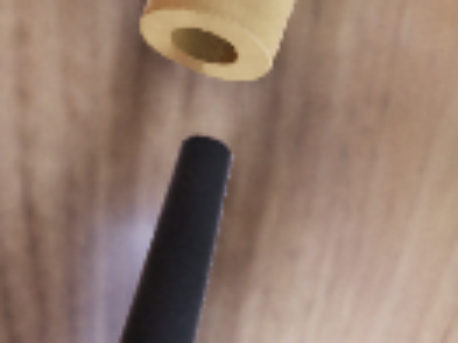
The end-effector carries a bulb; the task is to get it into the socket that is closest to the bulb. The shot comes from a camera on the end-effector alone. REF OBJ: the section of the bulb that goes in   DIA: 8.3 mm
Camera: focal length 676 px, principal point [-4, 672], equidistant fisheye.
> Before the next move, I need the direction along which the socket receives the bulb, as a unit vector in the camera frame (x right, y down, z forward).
[0.32, -0.84, -0.44]

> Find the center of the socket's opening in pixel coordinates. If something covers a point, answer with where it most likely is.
[204, 46]

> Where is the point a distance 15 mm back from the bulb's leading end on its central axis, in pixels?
[183, 246]

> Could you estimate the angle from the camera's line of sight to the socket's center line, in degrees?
61

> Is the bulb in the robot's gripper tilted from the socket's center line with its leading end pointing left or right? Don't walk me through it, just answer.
left

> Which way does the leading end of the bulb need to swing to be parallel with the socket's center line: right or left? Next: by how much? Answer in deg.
6 degrees right

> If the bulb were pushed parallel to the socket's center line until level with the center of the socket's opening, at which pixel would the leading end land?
[244, 47]

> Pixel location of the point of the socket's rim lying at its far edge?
[200, 60]

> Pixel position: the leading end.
[208, 142]

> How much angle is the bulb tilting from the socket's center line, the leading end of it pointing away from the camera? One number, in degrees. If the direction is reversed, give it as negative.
-2

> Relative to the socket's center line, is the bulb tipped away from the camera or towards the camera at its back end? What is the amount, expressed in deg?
2 degrees away

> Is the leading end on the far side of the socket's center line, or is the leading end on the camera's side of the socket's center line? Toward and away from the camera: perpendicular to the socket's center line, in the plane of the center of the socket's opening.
camera's side
